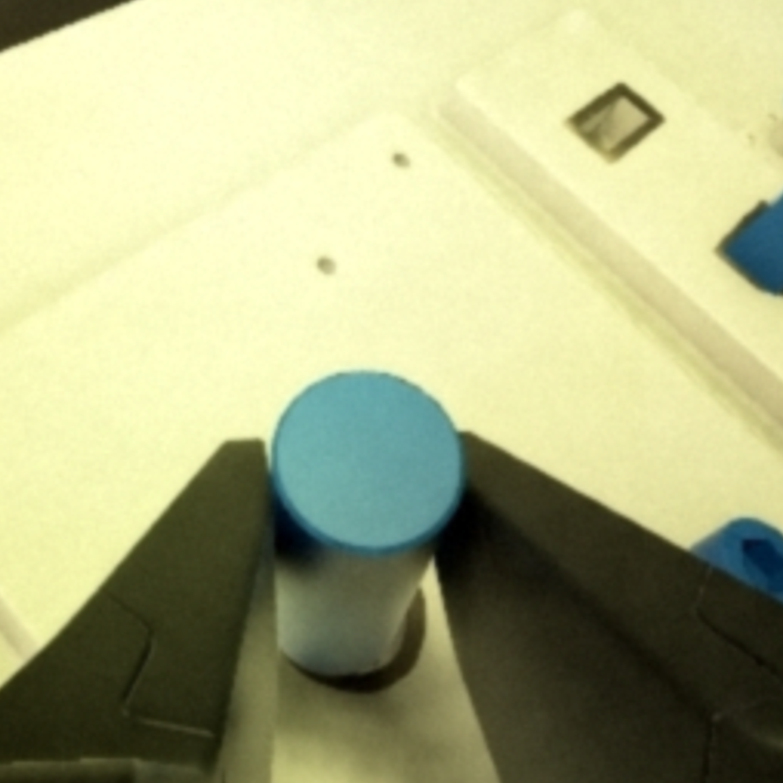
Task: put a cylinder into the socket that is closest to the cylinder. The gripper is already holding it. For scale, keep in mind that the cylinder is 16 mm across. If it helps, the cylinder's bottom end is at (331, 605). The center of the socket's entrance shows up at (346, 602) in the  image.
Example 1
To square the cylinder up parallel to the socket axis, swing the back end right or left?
Right

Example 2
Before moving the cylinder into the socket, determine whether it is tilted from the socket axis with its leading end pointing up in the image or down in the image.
Up

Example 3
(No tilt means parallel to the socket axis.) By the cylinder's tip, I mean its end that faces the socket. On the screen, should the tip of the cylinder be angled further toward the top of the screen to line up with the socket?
No

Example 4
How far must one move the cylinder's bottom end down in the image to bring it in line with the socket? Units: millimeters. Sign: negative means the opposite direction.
-2.0

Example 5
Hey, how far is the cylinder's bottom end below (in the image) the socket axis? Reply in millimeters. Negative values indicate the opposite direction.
2.0

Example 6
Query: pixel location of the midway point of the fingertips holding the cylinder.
(329, 486)

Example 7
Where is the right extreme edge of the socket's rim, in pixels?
(409, 609)

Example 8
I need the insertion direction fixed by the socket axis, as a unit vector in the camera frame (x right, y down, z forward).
[-0.29, 0.59, 0.75]

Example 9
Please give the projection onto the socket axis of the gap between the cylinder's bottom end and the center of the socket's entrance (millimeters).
3.6 mm

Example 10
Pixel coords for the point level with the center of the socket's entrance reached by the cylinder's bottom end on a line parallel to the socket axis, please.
(321, 615)

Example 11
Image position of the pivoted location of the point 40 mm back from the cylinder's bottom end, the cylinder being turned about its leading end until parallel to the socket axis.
(490, 459)
